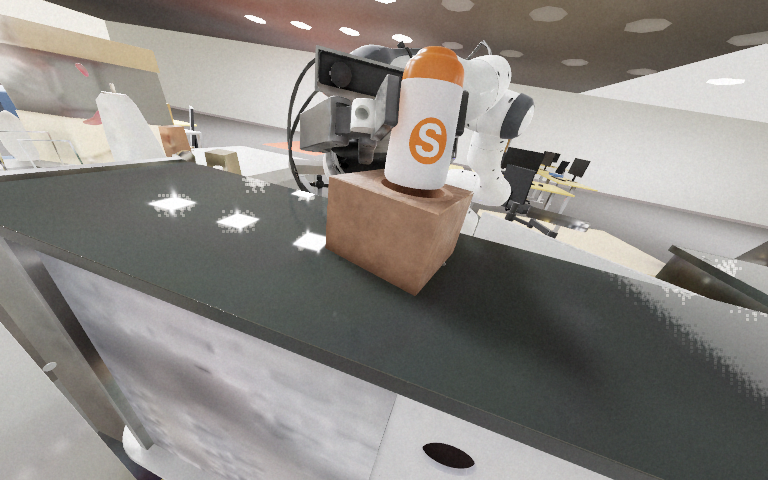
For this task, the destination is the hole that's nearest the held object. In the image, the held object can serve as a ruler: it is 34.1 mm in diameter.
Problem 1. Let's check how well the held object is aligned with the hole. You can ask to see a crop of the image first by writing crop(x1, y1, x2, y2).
crop(230, 0, 510, 280)
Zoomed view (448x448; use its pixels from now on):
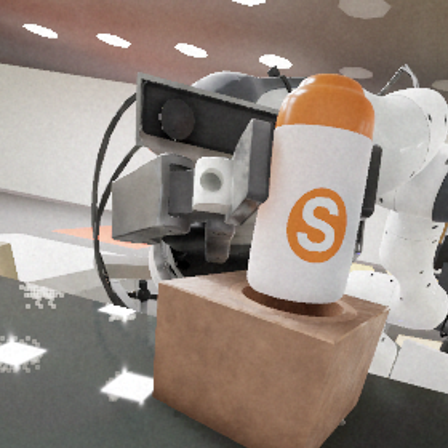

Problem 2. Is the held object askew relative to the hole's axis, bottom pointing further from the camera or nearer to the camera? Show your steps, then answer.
If it were straight, the held object would be seen about 78° from end-on
It's seen about 80° from end-on
Its tail end leans 80 - 78 = 2° further from the camera, so its bottom points nearer to the camera
Answer: nearer

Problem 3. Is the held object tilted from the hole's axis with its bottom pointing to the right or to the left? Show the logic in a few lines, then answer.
Bottom at (293,293)
50 mm back along its center line: (325,123)
If it were straight, that would be at (331,123)
The difference has a component of 6.3 px to the left
At about 3.43 px/mm, that's 6.3 / 3.43 = 1.8 mm
Its tail end leans asin(1.8 / 50) = 2° that way, so its bottom points to the right
Answer: right
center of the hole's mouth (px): (292,299)
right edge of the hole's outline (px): (344,309)
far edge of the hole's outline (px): (295,288)
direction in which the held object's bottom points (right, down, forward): [-0.13, 0.90, 0.42]
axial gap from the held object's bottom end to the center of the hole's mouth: 3.3 mm
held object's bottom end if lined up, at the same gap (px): (294,290)
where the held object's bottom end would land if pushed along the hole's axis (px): (291,302)
